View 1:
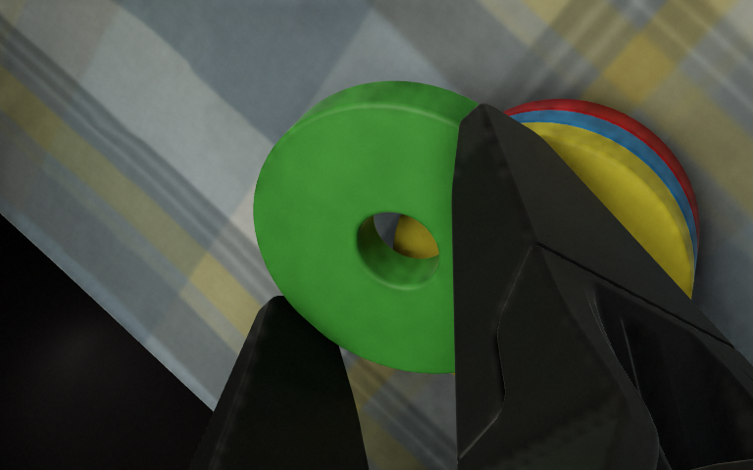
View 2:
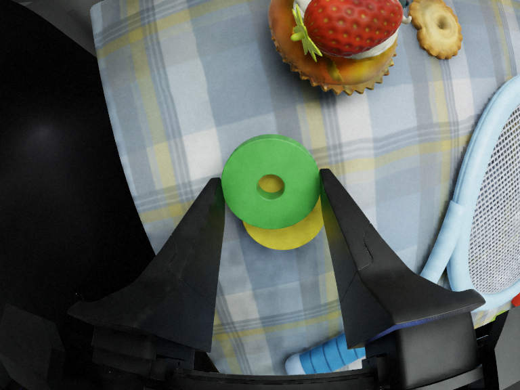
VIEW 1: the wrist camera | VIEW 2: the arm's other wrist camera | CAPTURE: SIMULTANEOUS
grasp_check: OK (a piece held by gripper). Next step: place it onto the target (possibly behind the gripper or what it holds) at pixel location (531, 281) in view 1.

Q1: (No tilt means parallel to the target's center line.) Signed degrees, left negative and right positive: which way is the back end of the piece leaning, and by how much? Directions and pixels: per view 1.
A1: +2°
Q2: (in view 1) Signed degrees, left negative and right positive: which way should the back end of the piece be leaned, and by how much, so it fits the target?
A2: -2°
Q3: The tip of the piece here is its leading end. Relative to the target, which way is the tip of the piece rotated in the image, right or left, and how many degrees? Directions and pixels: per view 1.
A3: Left, 2 degrees
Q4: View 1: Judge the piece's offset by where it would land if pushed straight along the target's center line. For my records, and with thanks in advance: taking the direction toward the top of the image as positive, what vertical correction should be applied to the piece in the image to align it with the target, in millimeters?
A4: -8.5 mm
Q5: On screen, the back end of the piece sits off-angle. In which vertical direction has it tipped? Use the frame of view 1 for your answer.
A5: Down
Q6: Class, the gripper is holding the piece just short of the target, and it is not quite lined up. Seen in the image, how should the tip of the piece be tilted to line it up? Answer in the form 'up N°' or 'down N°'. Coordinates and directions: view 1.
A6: down 11°
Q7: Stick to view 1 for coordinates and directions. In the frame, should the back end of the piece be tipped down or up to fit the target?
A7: up
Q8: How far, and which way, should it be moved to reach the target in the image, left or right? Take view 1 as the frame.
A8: 16.8 mm right
